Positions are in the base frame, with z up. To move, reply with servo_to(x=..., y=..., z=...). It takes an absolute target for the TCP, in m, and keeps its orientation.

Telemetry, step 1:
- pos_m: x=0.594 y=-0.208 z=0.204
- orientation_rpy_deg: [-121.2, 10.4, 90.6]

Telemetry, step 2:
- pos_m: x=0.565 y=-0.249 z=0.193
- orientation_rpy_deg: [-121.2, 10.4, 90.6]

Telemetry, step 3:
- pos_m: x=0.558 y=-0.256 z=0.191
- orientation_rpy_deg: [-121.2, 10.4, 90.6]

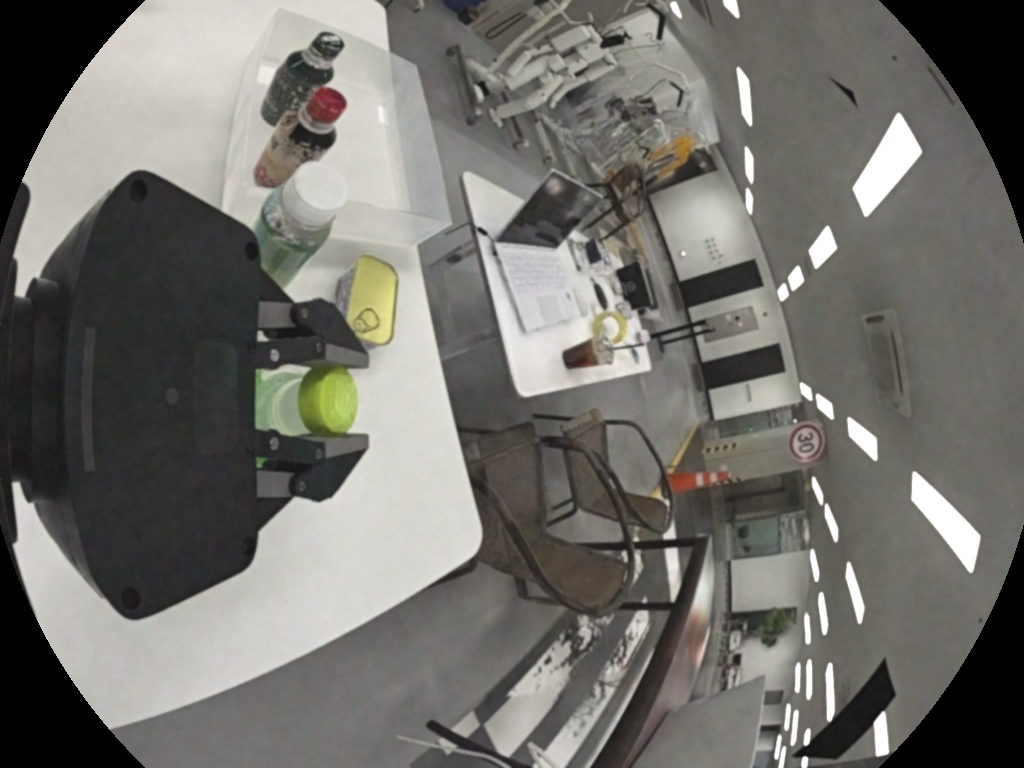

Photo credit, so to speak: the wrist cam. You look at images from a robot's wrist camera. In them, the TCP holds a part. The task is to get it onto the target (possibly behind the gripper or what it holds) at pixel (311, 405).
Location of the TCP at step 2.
x=0.565 y=-0.249 z=0.193
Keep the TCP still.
servo_to(x=0.558, y=-0.256, z=0.191)
